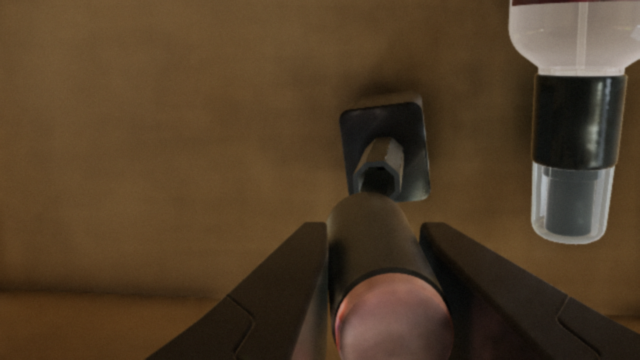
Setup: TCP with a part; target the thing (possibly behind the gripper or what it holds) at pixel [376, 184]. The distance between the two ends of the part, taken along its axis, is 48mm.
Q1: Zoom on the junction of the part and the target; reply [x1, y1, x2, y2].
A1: [260, 140, 480, 360]
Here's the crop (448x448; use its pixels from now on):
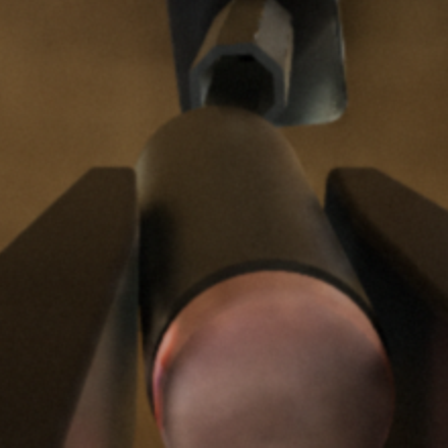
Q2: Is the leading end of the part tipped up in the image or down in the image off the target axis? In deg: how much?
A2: Down, 1 deg
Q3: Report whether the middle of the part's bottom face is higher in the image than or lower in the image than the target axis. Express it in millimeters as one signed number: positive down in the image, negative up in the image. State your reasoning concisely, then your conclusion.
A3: Leading end at [216, 189], target at [237, 90]
Gap along the axis ≈ 36.1 mm
Pushed straight on, it lands at [239, 102]
Its miss has a component of 11.6 px down in the image
Scale that way ≈ 7.65 px/mm
Offset = 11.6 / 7.65 = 1.5 mm
=> 1.5
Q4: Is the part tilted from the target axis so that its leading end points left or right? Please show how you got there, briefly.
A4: Leading end at [216, 189]
30 mm back along its center line: [248, 304]
If it were straight, that would be at [185, 310]
The difference has a component of 62.9 px right
At about 13.14 px/mm, that's 62.9 / 13.14 = 4.8 mm
Its rear end leans asin(4.8 / 30) = 9° that way, so its leading end points left
=> Left
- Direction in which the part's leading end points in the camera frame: [-0.01, -0.21, 0.98]
